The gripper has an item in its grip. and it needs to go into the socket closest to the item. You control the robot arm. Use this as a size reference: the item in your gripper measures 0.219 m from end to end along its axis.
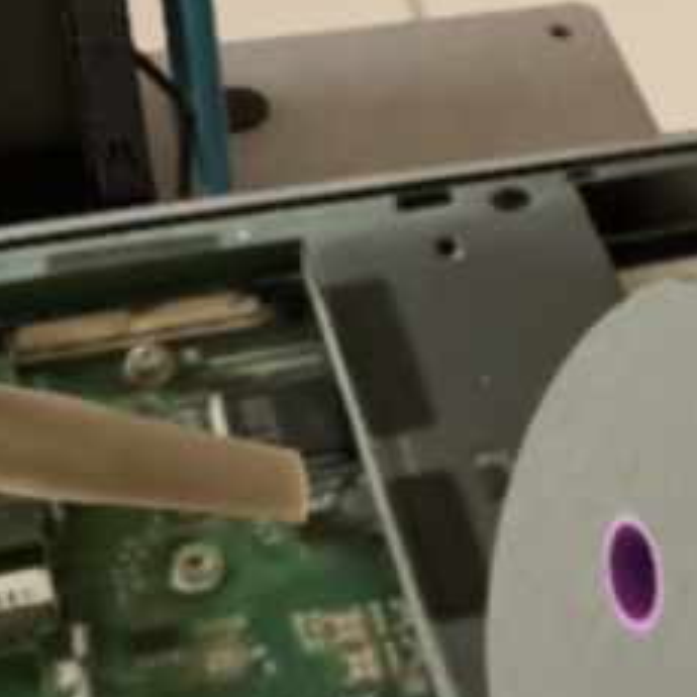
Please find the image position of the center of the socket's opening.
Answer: (632, 572)
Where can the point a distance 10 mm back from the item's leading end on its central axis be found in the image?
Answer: (162, 464)
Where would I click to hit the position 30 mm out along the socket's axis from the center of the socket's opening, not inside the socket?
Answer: (270, 526)
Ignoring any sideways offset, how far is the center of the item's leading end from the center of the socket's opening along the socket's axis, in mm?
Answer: 27.7 mm
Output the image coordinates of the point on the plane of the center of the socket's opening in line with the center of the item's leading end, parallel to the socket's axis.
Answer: (630, 532)
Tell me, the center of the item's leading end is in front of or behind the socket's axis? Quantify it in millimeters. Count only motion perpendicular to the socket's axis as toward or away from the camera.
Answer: Behind, 1.3 mm
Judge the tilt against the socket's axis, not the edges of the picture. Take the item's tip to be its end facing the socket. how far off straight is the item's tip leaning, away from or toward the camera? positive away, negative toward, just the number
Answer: -5°
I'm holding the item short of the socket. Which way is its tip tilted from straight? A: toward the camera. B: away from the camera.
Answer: A
